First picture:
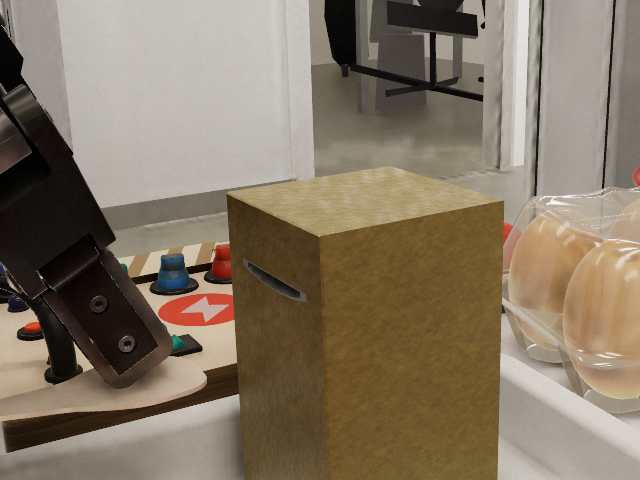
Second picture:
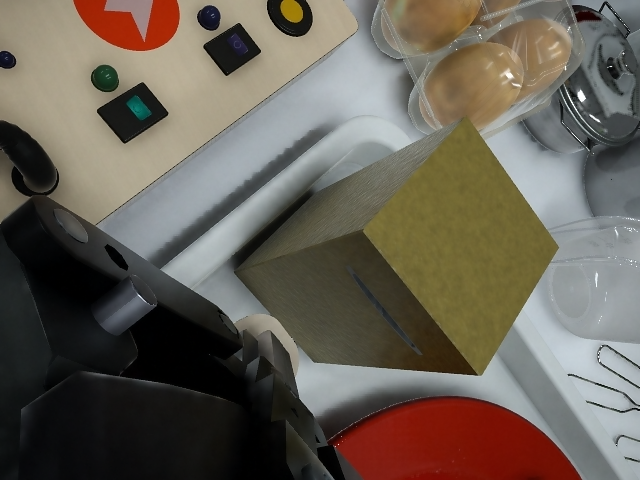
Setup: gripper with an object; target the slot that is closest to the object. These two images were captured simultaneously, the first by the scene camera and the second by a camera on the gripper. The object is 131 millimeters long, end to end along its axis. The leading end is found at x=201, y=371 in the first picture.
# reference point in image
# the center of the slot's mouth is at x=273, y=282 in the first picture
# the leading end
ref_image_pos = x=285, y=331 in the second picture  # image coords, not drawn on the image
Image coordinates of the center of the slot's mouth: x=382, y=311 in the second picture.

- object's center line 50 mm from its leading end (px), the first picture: x=23, y=402
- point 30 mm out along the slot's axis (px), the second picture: x=326, y=384

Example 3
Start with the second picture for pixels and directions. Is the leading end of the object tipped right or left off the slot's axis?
right

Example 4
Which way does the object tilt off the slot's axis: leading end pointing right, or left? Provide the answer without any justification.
right

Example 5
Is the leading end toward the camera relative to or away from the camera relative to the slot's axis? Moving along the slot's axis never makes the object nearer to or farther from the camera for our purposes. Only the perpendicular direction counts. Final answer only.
away

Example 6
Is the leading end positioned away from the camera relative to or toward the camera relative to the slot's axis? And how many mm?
away, 20.8 mm
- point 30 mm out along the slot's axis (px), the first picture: x=173, y=303
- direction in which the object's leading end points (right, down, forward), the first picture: [0.90, -0.11, 0.42]
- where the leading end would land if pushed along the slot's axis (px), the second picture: x=320, y=293

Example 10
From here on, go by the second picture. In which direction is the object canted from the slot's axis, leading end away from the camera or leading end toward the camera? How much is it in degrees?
away, 4 degrees

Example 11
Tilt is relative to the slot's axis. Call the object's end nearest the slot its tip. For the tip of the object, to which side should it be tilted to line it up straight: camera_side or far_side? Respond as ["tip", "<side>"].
["tip", "camera_side"]
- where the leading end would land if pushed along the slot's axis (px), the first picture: x=260, y=356
